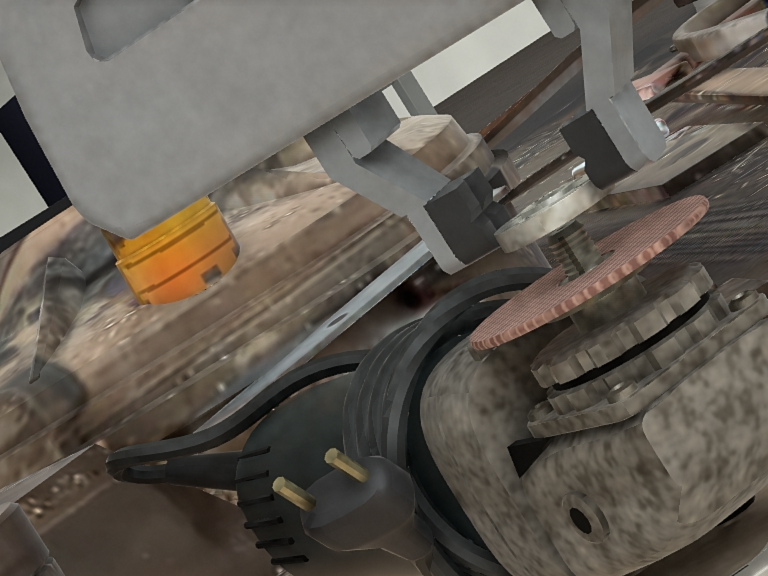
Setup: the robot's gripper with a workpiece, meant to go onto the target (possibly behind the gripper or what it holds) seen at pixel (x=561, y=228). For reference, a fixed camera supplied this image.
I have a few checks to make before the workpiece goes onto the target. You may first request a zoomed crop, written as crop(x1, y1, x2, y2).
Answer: crop(500, 140, 650, 290)
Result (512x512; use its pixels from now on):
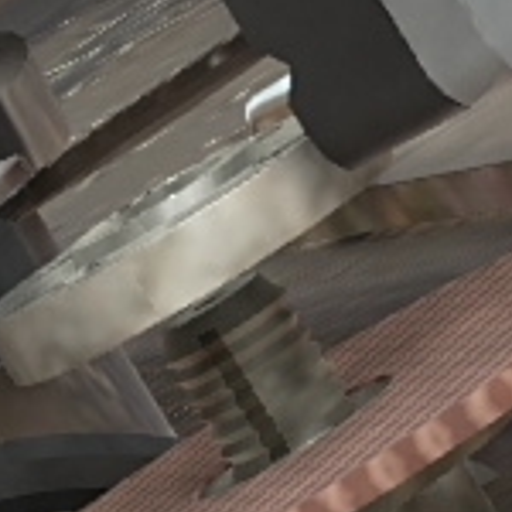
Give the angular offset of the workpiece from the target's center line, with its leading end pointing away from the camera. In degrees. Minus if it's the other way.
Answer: 0
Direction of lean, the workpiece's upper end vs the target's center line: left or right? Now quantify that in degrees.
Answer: 0°
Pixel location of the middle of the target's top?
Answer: [209, 301]
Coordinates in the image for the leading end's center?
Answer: [205, 270]
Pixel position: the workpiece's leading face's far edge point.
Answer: [194, 253]
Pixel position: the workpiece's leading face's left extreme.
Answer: [16, 385]
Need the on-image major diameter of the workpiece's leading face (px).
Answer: 441 px
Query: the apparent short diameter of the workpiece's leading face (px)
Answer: 42 px
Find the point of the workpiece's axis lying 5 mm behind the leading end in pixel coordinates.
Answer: [166, 207]
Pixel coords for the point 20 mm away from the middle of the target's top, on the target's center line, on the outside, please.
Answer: [53, 49]
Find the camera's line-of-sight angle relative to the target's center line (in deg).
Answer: 84°
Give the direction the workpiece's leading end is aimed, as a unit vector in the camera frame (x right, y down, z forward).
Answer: [0.53, 0.85, 0.08]
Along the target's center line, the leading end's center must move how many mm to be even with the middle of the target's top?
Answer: 1.6 mm
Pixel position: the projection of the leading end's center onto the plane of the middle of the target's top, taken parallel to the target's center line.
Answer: [217, 290]
